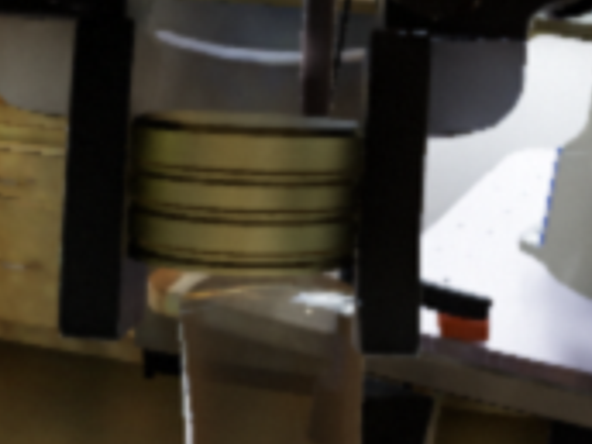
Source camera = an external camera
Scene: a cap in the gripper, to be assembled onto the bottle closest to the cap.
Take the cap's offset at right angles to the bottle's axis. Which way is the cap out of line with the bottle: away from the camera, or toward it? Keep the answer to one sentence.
It is out of line toward the camera.

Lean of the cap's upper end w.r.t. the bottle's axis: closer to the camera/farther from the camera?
farther

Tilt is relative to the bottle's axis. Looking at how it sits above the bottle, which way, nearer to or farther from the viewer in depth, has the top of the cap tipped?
Away from the viewer

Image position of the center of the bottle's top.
[272, 305]

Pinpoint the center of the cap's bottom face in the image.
[244, 252]

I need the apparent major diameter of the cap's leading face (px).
246 px

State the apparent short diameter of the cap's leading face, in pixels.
47 px

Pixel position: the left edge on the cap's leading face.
[122, 247]

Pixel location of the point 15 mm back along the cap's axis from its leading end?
[249, 131]

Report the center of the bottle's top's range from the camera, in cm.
13.4 cm

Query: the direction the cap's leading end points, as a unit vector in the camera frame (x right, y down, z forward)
[-0.07, 0.99, 0.14]

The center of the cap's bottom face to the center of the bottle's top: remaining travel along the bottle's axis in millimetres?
9.1 mm

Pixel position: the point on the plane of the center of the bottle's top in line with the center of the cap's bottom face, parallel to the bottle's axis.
[244, 316]

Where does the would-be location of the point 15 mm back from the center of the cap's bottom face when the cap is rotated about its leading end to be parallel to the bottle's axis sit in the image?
[245, 137]
